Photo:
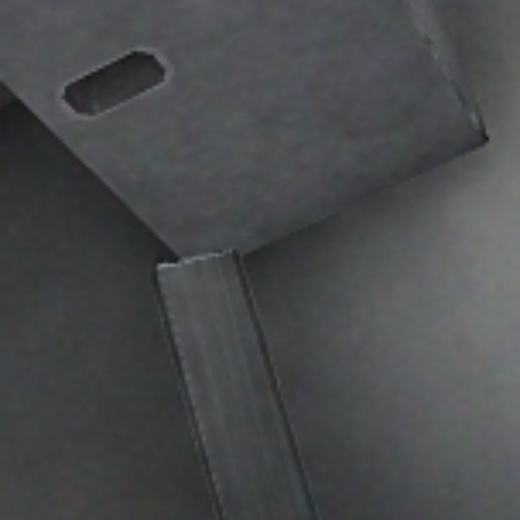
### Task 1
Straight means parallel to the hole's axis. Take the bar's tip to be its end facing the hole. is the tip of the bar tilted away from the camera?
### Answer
no
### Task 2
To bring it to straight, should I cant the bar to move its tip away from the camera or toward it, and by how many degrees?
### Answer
Tip away from the camera, 7°
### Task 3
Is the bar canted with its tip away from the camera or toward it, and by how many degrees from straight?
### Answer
Tip toward the camera, 7°
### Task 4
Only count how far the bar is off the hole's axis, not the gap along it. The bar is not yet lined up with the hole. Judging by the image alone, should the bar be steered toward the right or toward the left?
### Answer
Toward the left
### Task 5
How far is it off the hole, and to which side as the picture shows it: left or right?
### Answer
4 mm to the right
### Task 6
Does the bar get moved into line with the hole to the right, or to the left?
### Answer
left
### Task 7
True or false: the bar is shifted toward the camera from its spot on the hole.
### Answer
False
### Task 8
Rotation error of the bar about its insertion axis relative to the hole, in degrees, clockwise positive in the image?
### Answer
+23
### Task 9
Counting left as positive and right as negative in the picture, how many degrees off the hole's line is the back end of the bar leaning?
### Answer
-2°
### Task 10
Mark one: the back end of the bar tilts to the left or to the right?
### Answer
right
